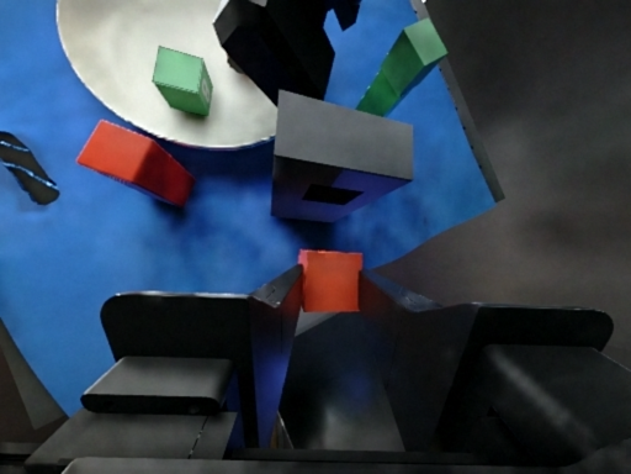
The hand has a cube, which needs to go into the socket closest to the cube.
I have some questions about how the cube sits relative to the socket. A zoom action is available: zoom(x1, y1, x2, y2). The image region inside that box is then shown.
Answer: zoom(240, 150, 410, 320)
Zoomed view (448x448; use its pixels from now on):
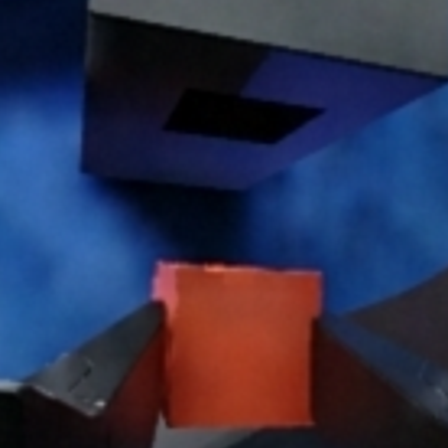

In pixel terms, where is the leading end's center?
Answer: (231, 267)

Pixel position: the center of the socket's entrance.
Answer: (236, 121)

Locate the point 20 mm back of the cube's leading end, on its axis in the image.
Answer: (226, 358)

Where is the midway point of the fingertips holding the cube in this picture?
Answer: (224, 324)

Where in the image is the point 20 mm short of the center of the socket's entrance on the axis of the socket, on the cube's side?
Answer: (233, 206)

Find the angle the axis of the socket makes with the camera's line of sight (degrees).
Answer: 71

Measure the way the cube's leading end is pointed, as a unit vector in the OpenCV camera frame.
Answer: [0.06, -1.00, 0.06]

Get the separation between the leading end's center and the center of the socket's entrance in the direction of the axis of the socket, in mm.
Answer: 33.6

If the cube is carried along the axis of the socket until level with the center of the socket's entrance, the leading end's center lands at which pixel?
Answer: (237, 121)

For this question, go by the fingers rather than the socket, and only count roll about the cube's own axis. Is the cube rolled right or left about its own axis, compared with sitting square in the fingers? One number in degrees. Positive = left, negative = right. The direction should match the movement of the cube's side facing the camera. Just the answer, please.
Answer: -12

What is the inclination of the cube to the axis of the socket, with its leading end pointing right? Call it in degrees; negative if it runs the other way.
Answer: 1

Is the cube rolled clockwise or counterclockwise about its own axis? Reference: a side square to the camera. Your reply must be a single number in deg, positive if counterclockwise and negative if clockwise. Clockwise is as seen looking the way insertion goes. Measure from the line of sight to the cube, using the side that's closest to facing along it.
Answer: -17
